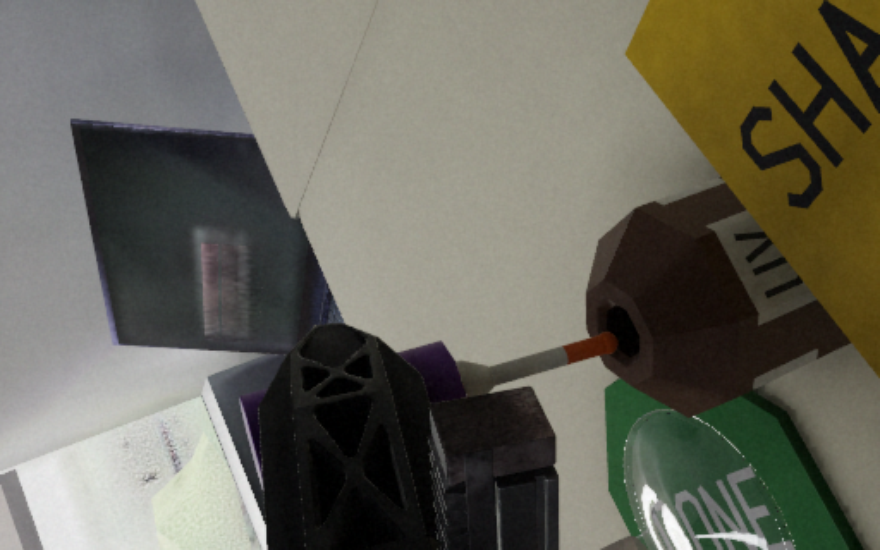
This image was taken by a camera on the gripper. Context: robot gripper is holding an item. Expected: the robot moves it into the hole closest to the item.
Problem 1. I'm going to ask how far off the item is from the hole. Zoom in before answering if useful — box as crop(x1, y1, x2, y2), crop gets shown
crop(500, 240, 710, 450)
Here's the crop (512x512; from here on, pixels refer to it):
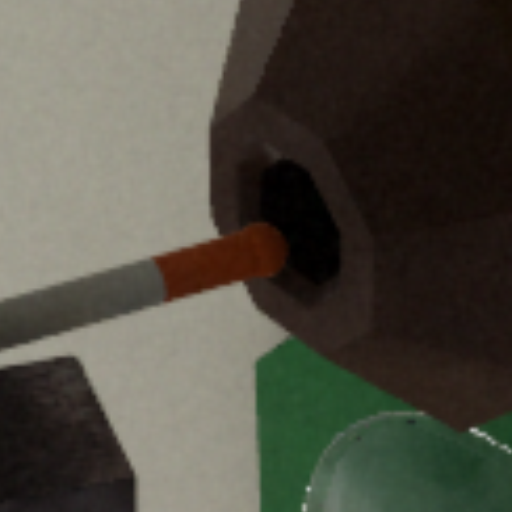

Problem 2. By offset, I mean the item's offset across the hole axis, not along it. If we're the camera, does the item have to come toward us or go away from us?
away from us

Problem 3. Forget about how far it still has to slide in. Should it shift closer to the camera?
No

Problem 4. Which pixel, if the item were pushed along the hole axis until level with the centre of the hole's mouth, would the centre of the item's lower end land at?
[310, 232]

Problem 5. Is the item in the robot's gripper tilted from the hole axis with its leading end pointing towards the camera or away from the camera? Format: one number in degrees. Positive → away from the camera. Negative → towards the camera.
-8

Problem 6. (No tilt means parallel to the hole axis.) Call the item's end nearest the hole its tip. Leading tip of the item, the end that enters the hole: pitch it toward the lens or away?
Away

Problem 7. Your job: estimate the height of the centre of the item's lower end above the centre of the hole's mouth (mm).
2.8 mm

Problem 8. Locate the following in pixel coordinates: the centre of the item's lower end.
[284, 243]

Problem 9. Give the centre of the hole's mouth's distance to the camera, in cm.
21.3 cm

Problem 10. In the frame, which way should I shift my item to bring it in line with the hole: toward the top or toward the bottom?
top

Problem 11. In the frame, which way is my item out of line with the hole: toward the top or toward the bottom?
bottom

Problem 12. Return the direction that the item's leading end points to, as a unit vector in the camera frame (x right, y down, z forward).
[0.94, -0.24, 0.25]

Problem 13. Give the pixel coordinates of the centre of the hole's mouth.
[287, 226]

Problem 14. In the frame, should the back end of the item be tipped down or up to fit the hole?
down

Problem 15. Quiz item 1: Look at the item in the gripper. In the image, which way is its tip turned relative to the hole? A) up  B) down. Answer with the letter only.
B
